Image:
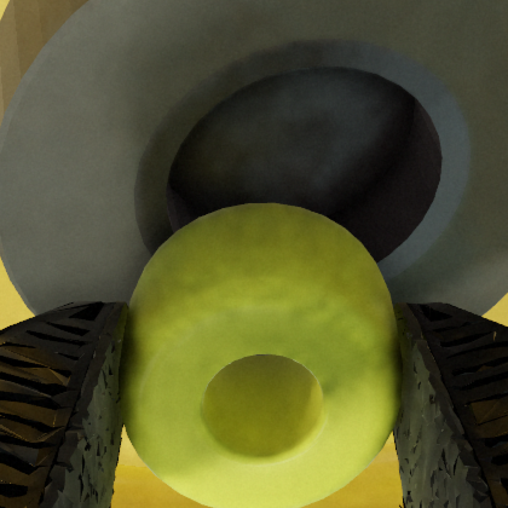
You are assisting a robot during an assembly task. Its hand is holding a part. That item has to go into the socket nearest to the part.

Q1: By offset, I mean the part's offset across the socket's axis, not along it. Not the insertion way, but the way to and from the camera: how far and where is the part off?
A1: 9.9 mm too far from the camera
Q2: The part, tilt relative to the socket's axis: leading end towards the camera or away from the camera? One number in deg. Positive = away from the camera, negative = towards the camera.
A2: 14
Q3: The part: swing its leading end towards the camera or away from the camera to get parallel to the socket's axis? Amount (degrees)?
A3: Towards, 14°
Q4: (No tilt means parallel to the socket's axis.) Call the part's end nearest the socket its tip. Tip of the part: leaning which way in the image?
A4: Right
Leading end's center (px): (261, 307)
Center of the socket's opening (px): (307, 184)
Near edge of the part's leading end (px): (231, 200)
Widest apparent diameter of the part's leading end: 249 px
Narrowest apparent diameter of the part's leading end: 213 px
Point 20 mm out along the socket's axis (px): (349, 306)
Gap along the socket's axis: 5.6 mm
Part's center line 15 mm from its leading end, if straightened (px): (288, 406)
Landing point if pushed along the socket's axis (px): (252, 273)
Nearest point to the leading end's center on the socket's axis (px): (318, 216)
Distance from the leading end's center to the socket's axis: 13.1 mm
